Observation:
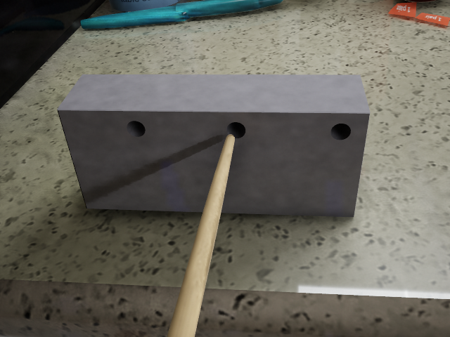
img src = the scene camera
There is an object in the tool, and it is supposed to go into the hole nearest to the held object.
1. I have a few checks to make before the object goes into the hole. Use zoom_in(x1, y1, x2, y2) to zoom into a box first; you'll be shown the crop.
zoom_in(180, 110, 280, 210)
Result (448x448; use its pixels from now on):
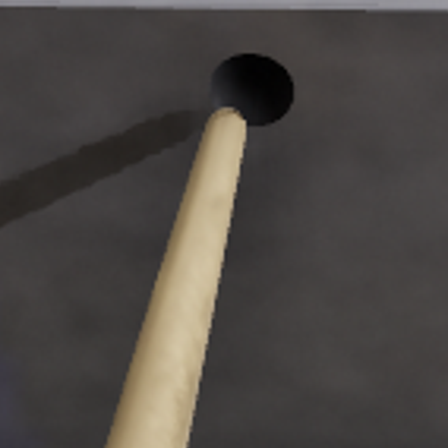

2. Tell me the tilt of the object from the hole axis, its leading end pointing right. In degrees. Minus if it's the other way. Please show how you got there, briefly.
Leading end at (228, 117)
30 mm back along its center line: (182, 302)
If it were straight, that would be at (195, 327)
The difference has a component of 16.0 px left
At about 12.71 px/mm, that's 16.0 / 12.71 = 1.3 mm
Its tail end leans asin(1.3 / 30) = 2° that way, so its leading end points right
=> 2

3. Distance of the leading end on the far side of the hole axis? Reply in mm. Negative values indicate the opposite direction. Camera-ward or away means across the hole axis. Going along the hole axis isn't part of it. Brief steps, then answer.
Leading end at (228, 117), hole at (251, 90)
Gap along the axis ≈ 3.3 mm
Pushed straight in, it lands at (232, 97)
Its miss has a component of 9.3 px farther from the camera
Scale that way ≈ 9.21 px/mm
Offset = 9.3 / 9.21 = 1.0 mm
=> 1.0

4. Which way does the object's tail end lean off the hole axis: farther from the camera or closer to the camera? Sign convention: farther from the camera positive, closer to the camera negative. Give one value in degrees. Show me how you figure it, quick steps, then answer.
If it were straight, the object would be seen about 34° from end-on
It's seen about 30° from end-on
Its tail end leans 34 - 30 = 4° closer to the camera, so its leading end points farther from the camera
=> -4

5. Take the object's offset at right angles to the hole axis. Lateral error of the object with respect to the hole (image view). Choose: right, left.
Left

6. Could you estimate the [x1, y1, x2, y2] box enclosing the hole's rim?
[208, 53, 294, 126]

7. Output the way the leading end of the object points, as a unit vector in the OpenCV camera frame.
[0.13, -0.54, 0.83]
